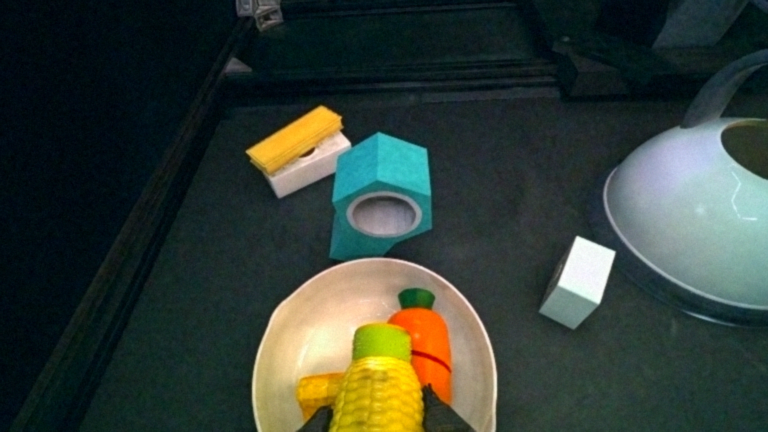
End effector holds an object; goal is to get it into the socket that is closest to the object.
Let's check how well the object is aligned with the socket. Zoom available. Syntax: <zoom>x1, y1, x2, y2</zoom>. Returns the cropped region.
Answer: <zoom>210, 22, 620, 432</zoom>
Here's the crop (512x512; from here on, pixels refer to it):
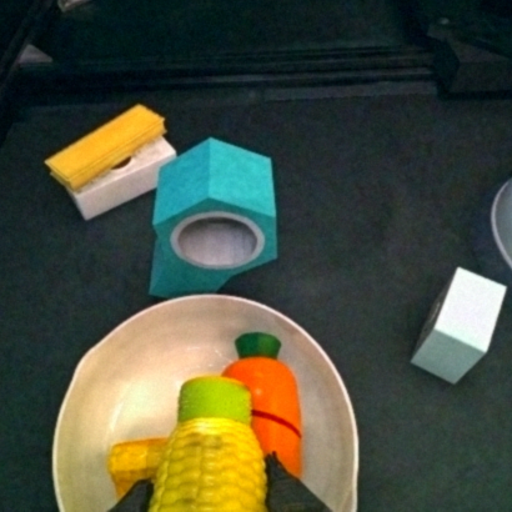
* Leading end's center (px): [215, 389]
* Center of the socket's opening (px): [217, 242]
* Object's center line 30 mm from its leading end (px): [211, 483]
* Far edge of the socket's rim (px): [217, 265]
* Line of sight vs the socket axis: 53 deg
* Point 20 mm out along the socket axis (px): [217, 281]
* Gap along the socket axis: 64 mm
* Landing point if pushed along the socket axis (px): [216, 246]
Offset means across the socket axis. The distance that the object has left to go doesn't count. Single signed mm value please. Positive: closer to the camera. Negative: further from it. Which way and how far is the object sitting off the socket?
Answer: -2
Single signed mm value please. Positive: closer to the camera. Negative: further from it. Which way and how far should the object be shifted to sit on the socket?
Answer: 2
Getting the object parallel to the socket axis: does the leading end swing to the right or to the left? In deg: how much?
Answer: Left, 1 deg
